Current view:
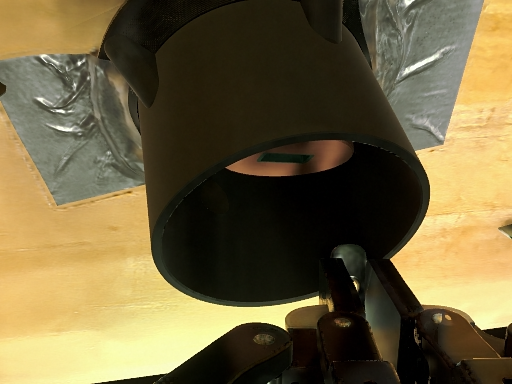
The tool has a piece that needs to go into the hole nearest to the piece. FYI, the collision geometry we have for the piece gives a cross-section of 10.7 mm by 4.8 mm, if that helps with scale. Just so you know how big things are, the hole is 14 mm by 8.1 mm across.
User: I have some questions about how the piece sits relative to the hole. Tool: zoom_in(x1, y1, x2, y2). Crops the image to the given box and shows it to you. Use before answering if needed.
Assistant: zoom_in(160, 90, 450, 380)
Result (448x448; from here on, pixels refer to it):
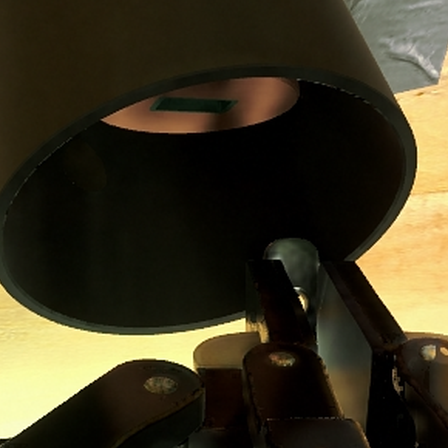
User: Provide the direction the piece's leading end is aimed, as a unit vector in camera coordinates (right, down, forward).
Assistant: [-0.02, -0.98, 0.22]
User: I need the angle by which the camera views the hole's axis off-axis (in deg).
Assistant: 73 deg
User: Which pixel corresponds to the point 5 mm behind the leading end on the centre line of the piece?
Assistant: x=290, y=264
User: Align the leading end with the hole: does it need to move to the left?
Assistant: Yes
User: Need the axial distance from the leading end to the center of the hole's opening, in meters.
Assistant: 0.0262 m
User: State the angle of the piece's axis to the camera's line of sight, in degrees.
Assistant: 83 deg
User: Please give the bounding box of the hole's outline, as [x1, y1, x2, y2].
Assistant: [154, 97, 233, 112]
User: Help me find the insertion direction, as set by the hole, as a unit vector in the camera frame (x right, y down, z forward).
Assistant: [-0.04, -0.97, 0.24]
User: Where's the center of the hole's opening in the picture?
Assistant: x=193, y=105
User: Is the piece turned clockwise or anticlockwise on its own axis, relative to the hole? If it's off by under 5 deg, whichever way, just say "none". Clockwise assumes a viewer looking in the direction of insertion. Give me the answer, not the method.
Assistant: Anticlockwise
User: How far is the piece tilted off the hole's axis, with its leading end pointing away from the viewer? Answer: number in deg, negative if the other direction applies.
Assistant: -1
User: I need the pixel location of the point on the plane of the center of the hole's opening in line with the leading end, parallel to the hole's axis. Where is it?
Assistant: x=280, y=115
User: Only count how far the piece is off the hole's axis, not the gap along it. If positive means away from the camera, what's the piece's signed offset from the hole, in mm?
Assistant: +11.5 mm
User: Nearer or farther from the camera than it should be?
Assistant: farther
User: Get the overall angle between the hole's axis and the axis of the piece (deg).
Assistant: 2 deg
